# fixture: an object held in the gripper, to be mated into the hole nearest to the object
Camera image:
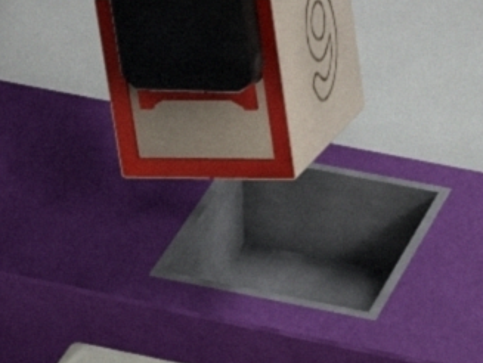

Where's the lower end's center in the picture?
[245, 142]

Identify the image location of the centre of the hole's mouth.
[303, 231]

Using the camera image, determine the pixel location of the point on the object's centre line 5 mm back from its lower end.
[241, 112]

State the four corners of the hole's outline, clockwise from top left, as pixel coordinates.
[242, 154], [438, 192], [368, 313], [162, 271]

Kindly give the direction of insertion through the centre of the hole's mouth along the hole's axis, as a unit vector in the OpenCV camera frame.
[0.00, 0.83, 0.55]

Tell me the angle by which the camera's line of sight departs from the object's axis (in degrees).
70

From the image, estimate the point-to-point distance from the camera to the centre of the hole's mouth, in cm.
52.6 cm

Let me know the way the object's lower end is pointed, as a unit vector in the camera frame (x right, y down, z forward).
[0.13, 0.92, 0.36]

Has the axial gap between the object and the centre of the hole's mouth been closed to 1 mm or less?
No

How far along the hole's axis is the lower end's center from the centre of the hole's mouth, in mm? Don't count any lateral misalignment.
18.0 mm

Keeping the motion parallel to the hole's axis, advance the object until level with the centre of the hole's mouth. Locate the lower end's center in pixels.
[247, 237]

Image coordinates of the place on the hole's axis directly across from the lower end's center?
[302, 136]

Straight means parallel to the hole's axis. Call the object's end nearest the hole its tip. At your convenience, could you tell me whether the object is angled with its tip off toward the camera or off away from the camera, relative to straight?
Toward

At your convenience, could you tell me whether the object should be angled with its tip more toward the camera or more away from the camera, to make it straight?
Away

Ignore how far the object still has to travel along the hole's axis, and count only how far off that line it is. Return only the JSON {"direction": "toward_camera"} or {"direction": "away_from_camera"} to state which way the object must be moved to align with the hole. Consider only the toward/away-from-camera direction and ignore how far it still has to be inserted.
{"direction": "away_from_camera"}

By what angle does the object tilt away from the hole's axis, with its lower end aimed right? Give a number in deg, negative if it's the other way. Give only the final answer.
7

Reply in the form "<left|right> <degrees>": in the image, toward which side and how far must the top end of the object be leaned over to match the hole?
right 7

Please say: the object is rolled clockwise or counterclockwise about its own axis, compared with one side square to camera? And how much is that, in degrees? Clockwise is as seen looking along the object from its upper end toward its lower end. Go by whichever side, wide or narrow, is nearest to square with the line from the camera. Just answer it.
25° clockwise

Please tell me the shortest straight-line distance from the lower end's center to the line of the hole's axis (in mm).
9.0
